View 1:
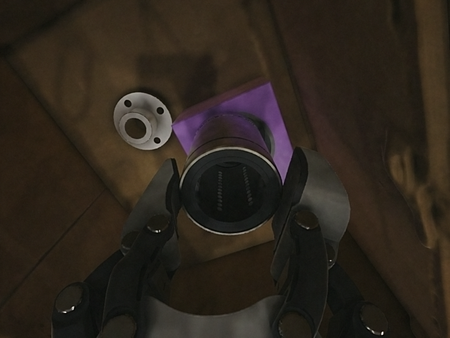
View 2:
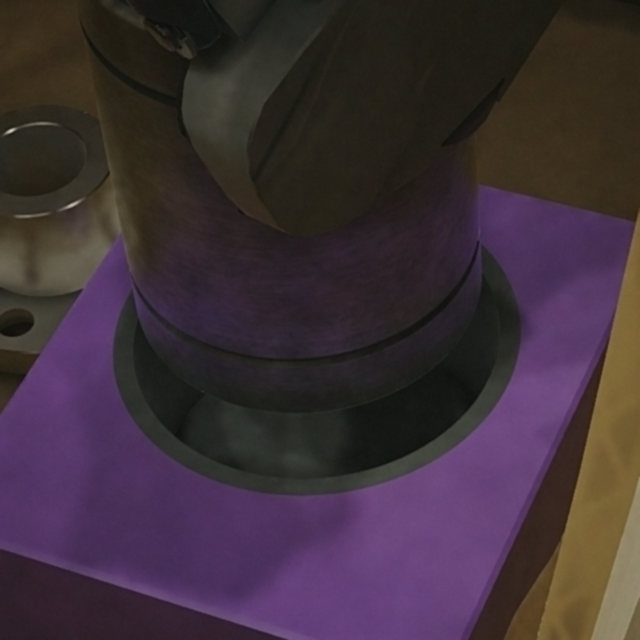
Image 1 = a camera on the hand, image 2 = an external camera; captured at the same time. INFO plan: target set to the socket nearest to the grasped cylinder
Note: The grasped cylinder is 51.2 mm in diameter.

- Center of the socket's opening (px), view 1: (236, 150)
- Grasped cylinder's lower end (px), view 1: (227, 145)
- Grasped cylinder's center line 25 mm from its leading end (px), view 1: (228, 158)
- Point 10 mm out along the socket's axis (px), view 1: (236, 155)
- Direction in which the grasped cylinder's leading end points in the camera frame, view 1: [-0.01, -0.44, 0.90]
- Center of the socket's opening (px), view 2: (315, 334)
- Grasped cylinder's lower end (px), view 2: (308, 282)
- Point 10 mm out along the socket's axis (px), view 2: (309, 287)
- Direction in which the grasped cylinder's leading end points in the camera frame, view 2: [0.08, 0.66, 0.74]
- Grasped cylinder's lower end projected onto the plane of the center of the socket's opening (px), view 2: (309, 292)
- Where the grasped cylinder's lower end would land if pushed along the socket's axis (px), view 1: (227, 144)
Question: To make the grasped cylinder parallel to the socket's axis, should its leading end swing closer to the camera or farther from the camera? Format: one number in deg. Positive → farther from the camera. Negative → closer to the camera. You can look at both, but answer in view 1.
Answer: 0
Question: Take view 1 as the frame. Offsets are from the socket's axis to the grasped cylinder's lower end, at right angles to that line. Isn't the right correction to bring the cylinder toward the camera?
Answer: No
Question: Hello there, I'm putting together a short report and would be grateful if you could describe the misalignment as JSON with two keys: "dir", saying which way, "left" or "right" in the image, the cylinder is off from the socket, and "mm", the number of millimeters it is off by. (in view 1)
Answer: {"dir": "left", "mm": 6.4}
